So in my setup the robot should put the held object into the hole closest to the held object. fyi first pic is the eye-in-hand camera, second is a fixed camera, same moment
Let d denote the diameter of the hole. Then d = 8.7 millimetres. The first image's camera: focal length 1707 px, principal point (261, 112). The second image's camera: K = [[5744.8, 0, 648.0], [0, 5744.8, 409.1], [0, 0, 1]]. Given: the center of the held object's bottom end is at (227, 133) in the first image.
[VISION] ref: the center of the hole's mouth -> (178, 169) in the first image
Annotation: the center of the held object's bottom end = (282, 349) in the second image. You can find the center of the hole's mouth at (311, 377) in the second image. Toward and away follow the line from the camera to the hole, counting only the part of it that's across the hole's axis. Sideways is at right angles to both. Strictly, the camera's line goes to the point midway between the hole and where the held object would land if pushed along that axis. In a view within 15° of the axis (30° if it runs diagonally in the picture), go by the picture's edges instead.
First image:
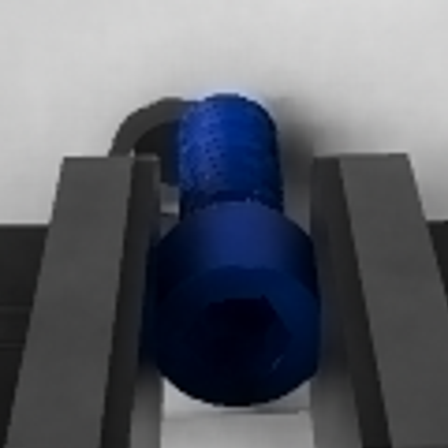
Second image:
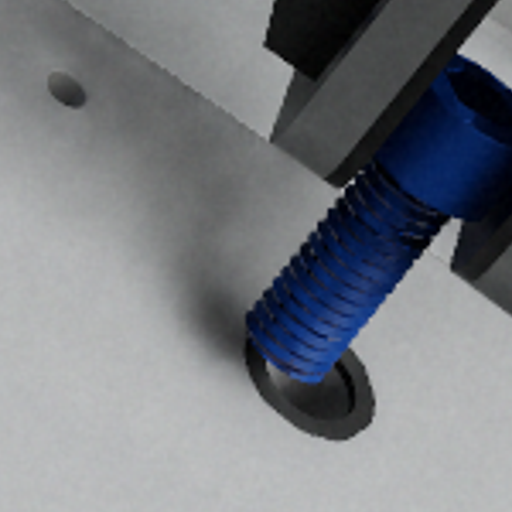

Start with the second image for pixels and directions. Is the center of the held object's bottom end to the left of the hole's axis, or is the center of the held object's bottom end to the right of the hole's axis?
left
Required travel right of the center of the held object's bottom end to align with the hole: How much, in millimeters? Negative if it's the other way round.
3.3
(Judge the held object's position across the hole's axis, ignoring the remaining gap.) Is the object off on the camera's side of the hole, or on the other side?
the camera's side
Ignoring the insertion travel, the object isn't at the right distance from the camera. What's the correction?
Move it farther from the camera.
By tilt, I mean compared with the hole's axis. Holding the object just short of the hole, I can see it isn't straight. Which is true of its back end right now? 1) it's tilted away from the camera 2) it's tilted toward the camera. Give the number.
1
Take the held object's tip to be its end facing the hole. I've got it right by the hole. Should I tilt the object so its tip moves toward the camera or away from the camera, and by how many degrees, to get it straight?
Tip away from the camera, 15°
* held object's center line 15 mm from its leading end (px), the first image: (233, 234)
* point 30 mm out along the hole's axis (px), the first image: (170, 292)
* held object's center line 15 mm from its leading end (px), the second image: (388, 215)
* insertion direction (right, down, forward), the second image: [-0.57, 0.57, 0.59]
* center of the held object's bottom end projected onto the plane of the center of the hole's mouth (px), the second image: (254, 378)
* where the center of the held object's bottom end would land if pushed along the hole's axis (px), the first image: (227, 120)
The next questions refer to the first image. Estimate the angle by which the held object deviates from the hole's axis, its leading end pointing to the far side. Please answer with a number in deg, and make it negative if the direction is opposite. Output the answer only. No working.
-16
